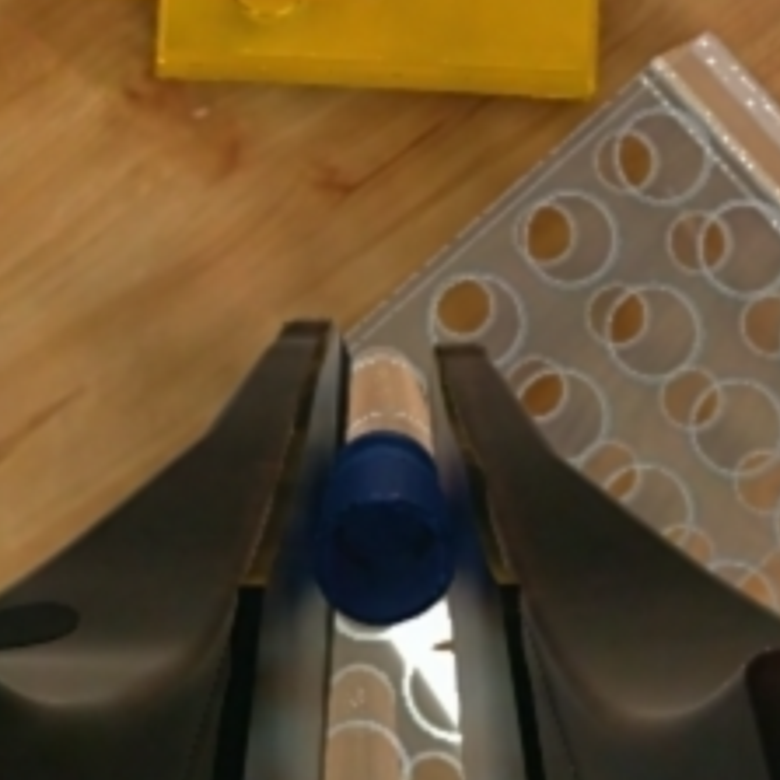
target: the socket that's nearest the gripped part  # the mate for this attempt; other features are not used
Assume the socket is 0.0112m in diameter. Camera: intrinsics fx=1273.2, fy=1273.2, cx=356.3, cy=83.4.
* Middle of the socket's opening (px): (388, 464)
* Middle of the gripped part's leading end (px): (384, 472)
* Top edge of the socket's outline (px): (388, 413)
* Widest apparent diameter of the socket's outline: 102 px
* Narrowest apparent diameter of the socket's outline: 99 px
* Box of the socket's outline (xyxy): [339, 414, 438, 515]
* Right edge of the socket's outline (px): (438, 464)
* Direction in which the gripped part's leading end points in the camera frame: [0.03, -0.19, 0.98]
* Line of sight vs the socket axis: 12°
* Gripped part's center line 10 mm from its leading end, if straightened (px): (384, 495)
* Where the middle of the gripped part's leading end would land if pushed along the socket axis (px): (383, 444)

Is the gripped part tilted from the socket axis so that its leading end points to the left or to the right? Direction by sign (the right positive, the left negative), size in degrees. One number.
+1

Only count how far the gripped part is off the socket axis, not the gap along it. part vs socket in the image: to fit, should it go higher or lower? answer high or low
low

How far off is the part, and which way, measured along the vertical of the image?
2.3 mm toward the top

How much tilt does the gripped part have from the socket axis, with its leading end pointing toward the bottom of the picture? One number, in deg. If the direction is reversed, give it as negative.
-16

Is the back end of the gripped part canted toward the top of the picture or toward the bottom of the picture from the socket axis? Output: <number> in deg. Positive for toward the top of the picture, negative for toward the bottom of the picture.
-16
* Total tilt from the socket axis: 16°
